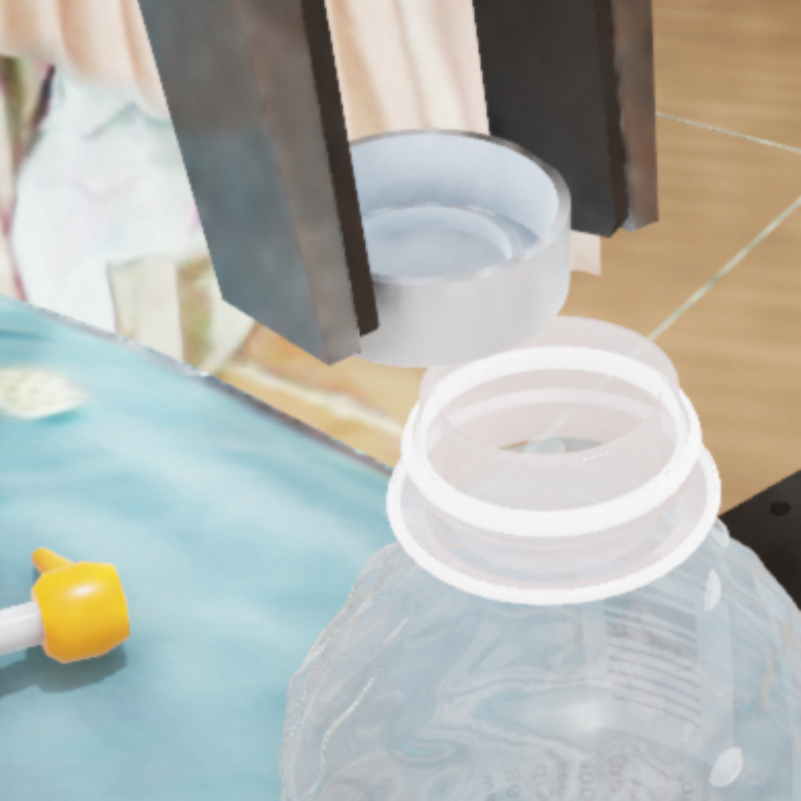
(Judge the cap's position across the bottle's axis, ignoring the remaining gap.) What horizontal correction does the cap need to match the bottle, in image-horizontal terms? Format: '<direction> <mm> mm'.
right 13.5 mm
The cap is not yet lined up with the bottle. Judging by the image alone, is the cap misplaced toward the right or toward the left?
Toward the left
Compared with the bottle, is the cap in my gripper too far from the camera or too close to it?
It's too far from the camera.
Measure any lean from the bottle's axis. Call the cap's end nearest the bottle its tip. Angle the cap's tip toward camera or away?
toward
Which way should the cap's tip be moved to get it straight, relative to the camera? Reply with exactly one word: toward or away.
toward
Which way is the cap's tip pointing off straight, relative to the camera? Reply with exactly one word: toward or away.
away
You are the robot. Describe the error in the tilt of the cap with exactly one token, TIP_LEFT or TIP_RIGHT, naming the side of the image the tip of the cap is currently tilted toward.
TIP_LEFT
